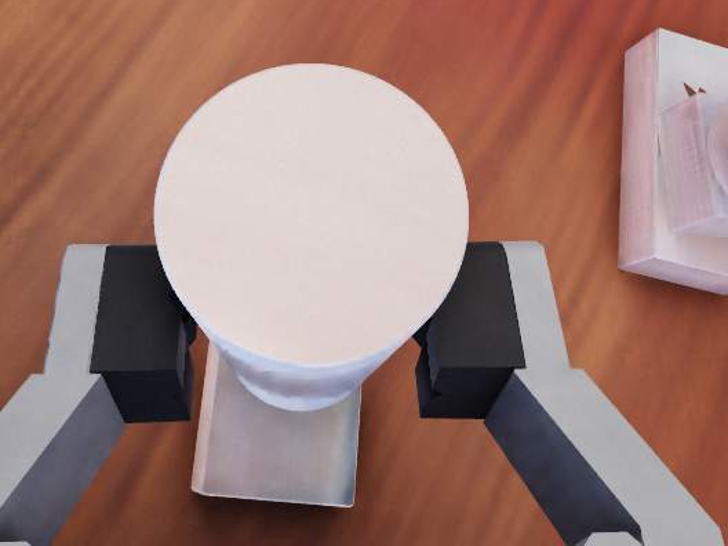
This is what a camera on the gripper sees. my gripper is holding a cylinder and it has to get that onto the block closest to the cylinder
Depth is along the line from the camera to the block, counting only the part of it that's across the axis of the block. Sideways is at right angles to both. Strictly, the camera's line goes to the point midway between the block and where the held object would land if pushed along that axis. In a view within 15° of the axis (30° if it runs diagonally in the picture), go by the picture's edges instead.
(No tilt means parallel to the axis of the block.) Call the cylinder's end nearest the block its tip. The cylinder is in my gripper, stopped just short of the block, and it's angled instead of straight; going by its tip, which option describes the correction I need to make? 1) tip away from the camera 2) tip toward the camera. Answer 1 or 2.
2
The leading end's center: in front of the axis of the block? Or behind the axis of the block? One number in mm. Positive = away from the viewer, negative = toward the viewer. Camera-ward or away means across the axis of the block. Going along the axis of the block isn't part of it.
0.6
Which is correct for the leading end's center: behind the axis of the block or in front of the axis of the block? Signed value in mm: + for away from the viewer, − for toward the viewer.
0.6
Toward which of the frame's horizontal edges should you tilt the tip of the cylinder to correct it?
Toward the top edge
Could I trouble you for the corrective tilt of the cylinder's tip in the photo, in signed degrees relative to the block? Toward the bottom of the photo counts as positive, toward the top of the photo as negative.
-6°
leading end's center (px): [301, 330]
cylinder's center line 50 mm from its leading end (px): [305, 281]
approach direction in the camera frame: [-0.26, 0.32, 0.91]
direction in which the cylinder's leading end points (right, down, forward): [-0.02, 0.34, 0.94]
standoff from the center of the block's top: 3.7 mm
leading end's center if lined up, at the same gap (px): [299, 332]
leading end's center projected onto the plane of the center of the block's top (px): [296, 332]
